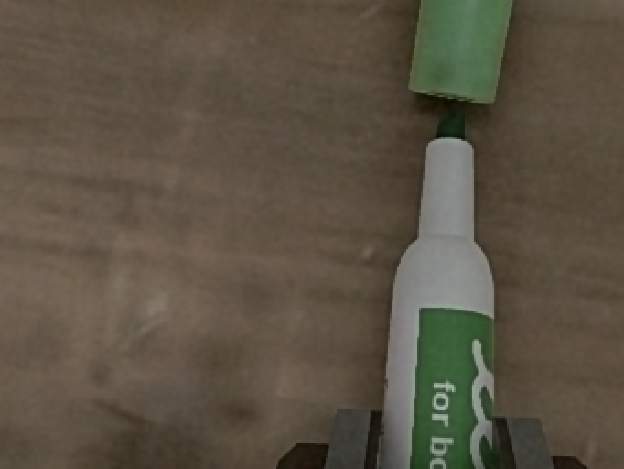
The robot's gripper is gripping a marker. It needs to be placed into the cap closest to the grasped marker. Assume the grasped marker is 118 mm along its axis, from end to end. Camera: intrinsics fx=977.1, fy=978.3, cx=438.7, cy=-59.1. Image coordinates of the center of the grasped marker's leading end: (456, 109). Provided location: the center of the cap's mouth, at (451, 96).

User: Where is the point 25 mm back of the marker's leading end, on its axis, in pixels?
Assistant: (450, 253)
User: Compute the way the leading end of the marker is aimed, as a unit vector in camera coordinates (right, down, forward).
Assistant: [0.05, -0.85, 0.53]
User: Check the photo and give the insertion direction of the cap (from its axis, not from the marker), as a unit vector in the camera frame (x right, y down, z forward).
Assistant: [0.17, -0.97, 0.20]
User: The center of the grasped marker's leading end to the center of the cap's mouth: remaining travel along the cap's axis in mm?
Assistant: 2 mm
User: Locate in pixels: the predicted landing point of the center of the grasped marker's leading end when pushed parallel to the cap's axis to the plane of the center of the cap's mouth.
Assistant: (458, 96)
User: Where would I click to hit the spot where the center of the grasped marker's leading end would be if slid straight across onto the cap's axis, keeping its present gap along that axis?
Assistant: (448, 108)
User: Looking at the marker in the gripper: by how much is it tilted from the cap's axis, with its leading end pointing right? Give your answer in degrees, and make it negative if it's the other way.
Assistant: -6.4
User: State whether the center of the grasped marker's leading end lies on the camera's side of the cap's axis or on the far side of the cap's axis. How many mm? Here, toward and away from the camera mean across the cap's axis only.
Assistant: Hard to tell from this view: somewhere between 22 mm to the camera's side and 5 mm to the far side. I'd look again from closer, or from another side.
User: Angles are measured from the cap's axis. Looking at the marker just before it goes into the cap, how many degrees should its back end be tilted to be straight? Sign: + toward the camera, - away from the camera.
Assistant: -20.4°
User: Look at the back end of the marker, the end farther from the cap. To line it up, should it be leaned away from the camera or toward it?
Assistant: Away
